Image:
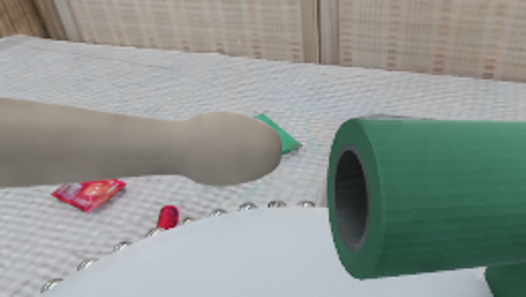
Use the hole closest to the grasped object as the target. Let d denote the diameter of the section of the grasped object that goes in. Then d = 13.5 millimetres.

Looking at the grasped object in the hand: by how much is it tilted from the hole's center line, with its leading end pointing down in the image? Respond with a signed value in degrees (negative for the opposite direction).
+2
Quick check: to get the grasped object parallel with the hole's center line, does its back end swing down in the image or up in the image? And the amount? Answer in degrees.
Down, 2°
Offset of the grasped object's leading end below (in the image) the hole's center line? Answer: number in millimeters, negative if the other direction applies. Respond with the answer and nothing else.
-9.2
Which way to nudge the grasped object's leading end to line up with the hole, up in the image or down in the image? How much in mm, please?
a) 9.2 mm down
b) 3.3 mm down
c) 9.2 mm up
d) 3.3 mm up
a
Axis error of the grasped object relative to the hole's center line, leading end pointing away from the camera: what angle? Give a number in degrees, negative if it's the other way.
-2
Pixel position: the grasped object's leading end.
(282,150)
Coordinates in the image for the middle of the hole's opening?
(349,197)
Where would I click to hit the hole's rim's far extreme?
(334,195)
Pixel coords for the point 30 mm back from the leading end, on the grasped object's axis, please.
(104,145)
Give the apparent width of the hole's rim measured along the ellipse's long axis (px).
96 px
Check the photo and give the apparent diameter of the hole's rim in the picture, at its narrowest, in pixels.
32 px
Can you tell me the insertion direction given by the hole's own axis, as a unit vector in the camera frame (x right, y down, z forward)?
[0.96, 0.00, 0.28]
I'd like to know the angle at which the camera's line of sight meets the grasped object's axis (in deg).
82°
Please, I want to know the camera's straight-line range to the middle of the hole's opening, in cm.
8.0 cm
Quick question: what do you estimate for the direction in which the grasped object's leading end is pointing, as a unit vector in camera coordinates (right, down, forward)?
[0.97, 0.03, 0.24]
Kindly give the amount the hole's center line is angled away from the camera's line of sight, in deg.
70°
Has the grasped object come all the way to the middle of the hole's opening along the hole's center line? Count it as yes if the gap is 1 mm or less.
No
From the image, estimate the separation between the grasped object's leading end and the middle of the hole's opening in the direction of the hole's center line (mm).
13.1 mm
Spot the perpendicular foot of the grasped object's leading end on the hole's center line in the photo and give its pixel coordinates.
(282,200)
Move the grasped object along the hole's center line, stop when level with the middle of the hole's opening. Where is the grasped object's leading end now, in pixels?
(348,149)
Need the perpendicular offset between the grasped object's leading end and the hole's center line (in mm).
9.2 mm
